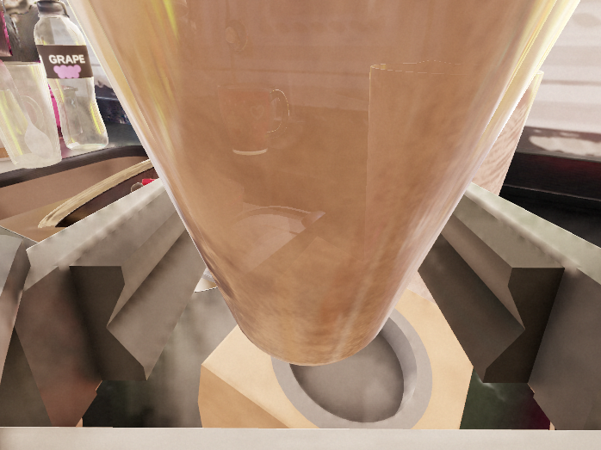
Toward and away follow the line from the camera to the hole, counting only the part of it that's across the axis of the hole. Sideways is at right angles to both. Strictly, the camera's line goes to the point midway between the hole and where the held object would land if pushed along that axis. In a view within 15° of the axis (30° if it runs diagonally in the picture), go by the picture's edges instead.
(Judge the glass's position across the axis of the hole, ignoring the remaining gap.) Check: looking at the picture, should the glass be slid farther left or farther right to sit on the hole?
Farther right

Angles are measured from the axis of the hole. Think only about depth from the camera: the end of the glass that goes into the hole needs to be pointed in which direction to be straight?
Toward the camera

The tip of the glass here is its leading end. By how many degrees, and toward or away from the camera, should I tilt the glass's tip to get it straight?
14 degrees, toward the camera.

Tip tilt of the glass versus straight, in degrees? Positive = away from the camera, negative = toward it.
+14°

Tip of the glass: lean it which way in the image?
Left
